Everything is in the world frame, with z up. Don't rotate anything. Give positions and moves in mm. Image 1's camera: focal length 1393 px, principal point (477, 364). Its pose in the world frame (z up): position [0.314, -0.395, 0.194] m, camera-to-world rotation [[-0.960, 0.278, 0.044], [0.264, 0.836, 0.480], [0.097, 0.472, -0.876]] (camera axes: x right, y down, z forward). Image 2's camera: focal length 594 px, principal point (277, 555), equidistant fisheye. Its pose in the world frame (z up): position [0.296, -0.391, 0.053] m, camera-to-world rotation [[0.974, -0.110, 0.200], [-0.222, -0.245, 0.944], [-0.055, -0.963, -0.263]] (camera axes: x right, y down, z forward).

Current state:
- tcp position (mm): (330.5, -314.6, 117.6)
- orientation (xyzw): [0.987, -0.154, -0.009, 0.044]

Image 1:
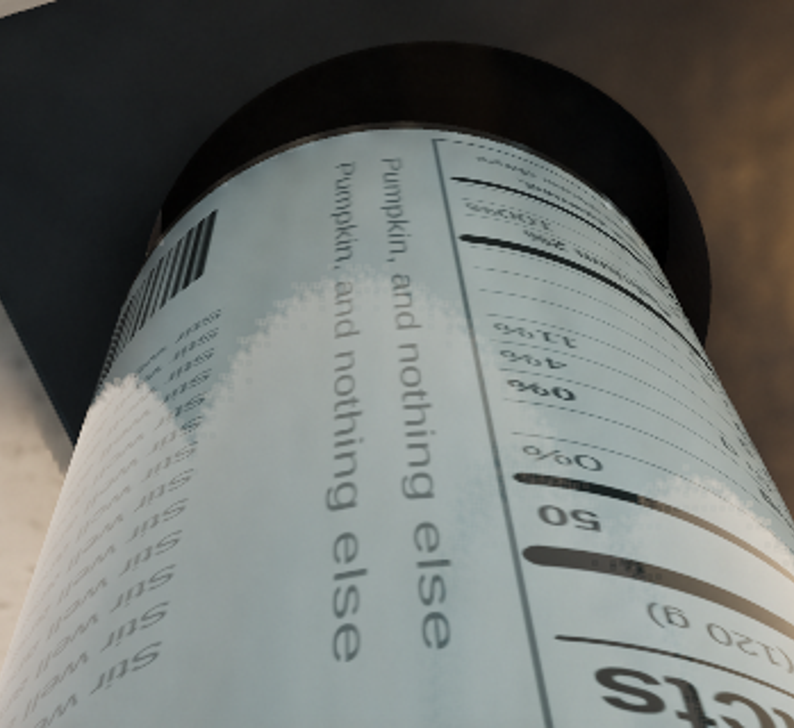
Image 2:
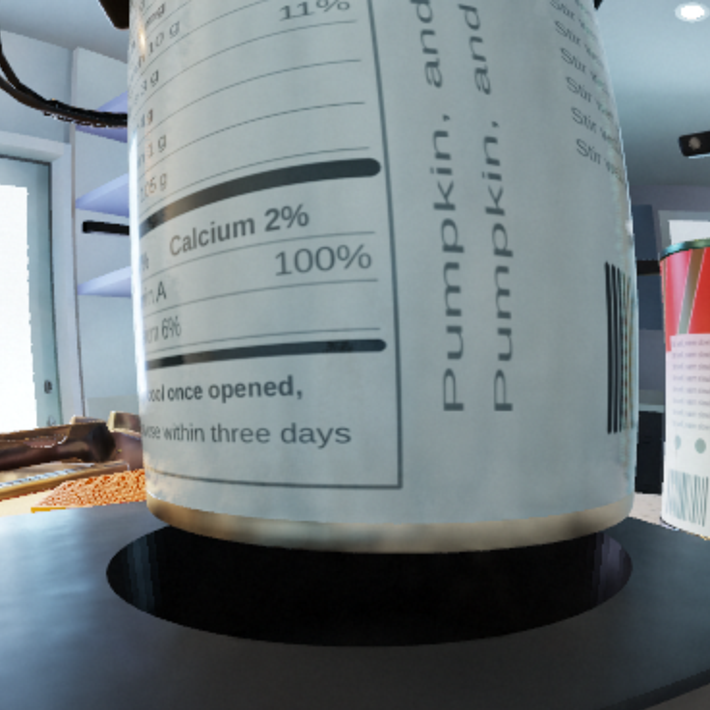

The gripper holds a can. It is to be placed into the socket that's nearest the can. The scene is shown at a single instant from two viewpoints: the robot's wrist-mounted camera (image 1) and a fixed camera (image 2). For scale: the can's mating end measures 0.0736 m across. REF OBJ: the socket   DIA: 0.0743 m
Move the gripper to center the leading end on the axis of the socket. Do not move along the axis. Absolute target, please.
(324.5, -320.5, 117.6)
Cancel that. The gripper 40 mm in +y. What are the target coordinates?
(330.5, -274.6, 117.6)
